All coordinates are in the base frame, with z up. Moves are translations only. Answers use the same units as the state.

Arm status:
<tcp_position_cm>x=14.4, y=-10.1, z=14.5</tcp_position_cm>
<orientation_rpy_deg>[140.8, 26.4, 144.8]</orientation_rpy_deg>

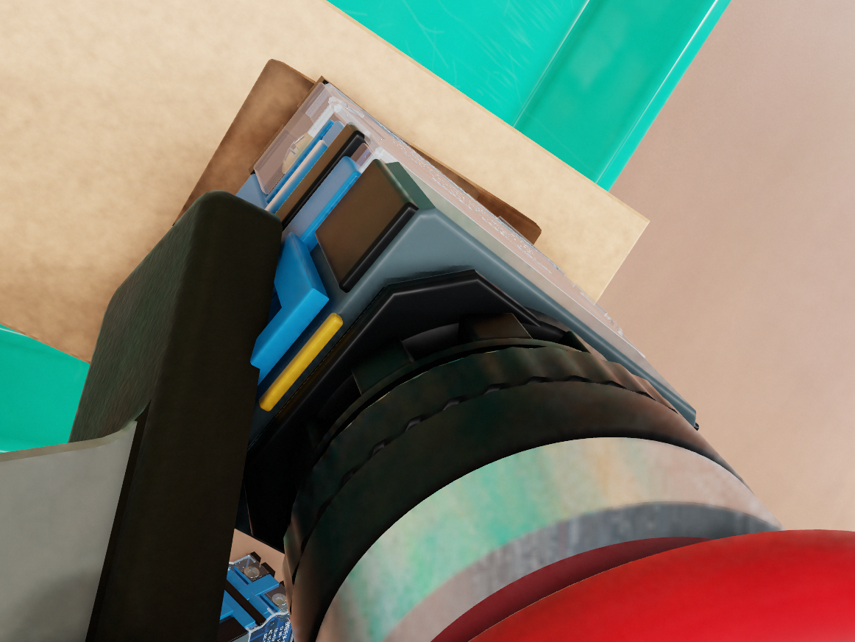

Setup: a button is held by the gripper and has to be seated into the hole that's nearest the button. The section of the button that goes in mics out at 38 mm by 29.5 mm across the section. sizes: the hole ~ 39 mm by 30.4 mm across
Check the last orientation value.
[140.8, 26.4, 144.8]
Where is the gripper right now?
x=14.4, y=-10.1, z=14.5
